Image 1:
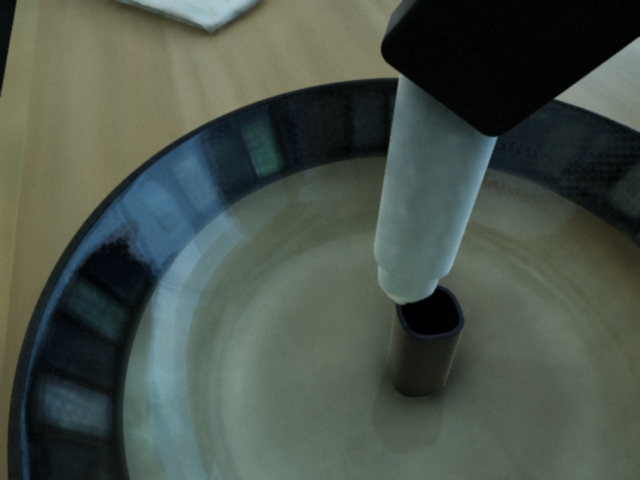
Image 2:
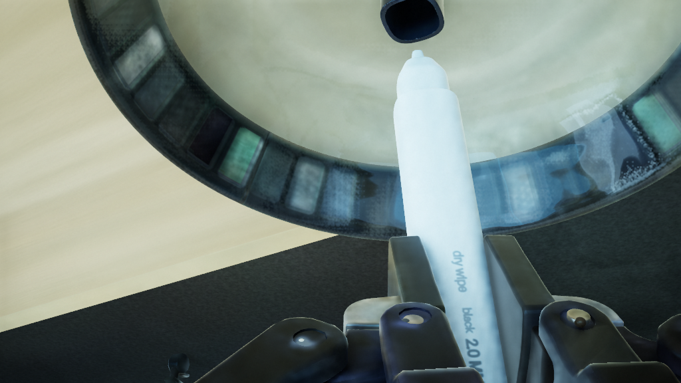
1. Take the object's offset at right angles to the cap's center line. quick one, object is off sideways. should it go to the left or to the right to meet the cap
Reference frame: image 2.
to the left
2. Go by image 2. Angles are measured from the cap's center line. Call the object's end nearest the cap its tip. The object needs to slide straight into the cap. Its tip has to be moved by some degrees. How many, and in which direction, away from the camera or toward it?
2 degrees, toward the camera.
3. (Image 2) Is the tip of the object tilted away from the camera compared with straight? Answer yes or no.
yes
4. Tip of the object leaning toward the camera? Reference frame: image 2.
No
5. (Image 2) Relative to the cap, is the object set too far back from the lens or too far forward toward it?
Too far back from the lens, 8.2 mm.
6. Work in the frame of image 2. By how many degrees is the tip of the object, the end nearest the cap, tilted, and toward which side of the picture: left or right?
5° to the left
